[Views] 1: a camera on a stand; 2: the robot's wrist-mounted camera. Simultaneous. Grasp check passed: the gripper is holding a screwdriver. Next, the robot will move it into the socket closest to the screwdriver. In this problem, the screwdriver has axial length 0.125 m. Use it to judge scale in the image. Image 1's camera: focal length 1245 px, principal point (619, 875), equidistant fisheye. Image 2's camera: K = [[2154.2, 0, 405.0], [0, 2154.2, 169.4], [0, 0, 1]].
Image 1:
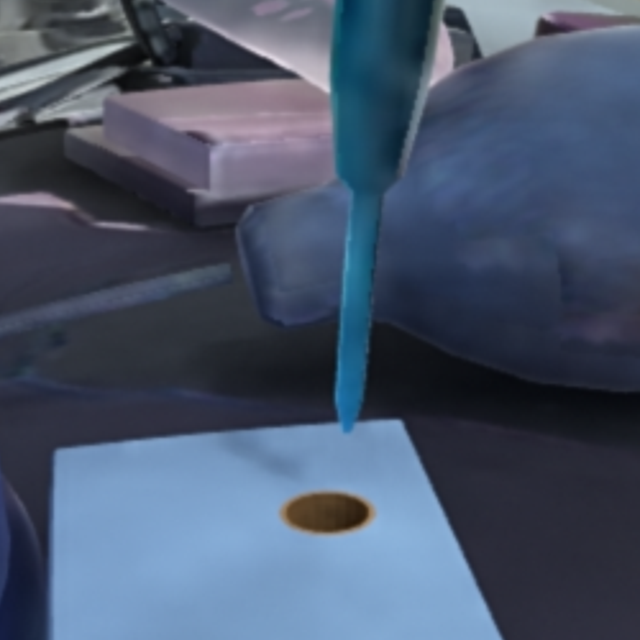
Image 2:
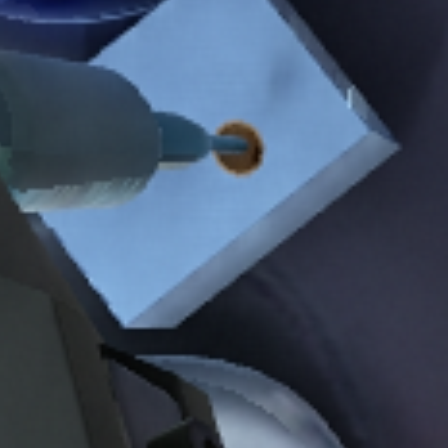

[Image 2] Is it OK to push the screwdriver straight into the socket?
No. Tilt the screwdriver's back end 5.1 degrees right and 3.3 degrees up in the image, pivoting on its leading end. Shift the screwdriver 2 mm left. Then guide it straight in.
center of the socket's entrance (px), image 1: (327, 512)
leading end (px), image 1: (347, 431)
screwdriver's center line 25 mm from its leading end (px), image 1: (379, 77)
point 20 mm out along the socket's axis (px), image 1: (342, 235)
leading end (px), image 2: (246, 145)
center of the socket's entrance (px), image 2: (238, 148)
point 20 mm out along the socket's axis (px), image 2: (198, 133)
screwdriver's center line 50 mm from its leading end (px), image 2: (82, 135)
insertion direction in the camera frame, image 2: [0.13, 0.06, 0.99]
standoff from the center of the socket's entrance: 5 mm
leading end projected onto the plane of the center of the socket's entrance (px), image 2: (256, 149)
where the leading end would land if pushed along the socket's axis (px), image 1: (343, 499)

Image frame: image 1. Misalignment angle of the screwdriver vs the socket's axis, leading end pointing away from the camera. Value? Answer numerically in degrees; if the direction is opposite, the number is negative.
6.1

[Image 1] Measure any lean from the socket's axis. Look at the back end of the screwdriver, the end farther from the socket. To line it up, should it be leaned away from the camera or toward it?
Away
